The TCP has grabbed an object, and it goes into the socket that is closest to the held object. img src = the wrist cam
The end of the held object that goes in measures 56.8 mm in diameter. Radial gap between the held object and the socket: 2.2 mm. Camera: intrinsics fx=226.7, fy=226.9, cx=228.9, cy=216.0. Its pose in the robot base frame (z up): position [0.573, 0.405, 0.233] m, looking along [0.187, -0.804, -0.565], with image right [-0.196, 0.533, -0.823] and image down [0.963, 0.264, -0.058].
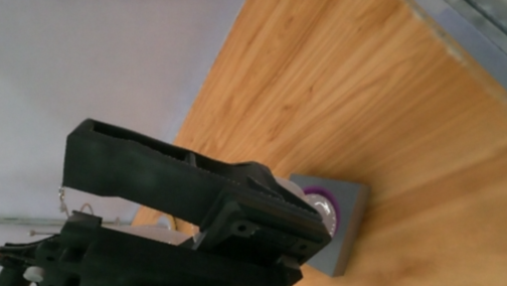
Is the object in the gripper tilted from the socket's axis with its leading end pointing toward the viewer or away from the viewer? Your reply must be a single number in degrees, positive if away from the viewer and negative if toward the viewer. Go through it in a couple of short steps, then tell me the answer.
If it were straight, the object would be seen about 36° from end-on
It's seen about 38° from end-on
Its back end leans 38 - 36 = 2° away from the viewer, so its leading end points toward the viewer
So: -2
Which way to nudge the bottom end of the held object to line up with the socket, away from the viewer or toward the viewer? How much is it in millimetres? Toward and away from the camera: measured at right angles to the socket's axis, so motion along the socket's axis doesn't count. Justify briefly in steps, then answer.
Leading end at [310, 222], socket at [309, 217]
Gap along the axis ≈ 15.2 mm
Pushed straight in, it lands at [319, 223]
Its miss has a component of 10.2 px toward the viewer
Scale that way ≈ 0.83 px/mm
Offset = 10.2 / 0.83 = 12.3 mm
So: 12.3 mm away
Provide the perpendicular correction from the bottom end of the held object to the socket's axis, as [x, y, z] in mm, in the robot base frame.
[-3.1, -13.2, 0.0]
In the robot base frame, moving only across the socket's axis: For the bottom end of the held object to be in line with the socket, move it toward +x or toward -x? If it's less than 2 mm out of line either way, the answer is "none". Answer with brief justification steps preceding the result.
Move toward the bottom of the picture ≈ -5.8 mm, along [0.98, 0.21, 0.00]
Move away from the viewer ≈ 12.3 mm, along [0.21, -0.98, 0.00]
x: -5.8 × 0.98 + 12.3 × 0.21 = -3.1 mm
So: -x
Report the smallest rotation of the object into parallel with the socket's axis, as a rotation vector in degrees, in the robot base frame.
[-3, 3, 0]
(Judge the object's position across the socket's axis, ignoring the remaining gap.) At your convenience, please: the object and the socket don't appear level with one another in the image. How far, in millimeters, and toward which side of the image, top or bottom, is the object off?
Toward the bottom, 5.8 mm
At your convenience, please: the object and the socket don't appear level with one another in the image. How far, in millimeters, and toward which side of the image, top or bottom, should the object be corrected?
Toward the top, 5.8 mm
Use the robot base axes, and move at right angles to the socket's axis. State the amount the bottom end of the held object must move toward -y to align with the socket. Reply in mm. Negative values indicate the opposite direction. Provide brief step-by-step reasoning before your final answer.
Move toward the bottom of the picture ≈ -5.8 mm, along [0.98, 0.21, 0.00]
Move away from the viewer ≈ 12.3 mm, along [0.21, -0.98, 0.00]
y: -5.8 × 0.21 + 12.3 × -0.98 = -13.3 mm
So: 13.3
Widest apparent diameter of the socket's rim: 57 px
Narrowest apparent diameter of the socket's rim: 49 px
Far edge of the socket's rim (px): [287, 215]
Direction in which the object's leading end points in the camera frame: [0.84, 0.11, 0.54]
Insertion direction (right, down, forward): [0.82, 0.06, 0.56]
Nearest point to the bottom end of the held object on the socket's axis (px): [300, 216]
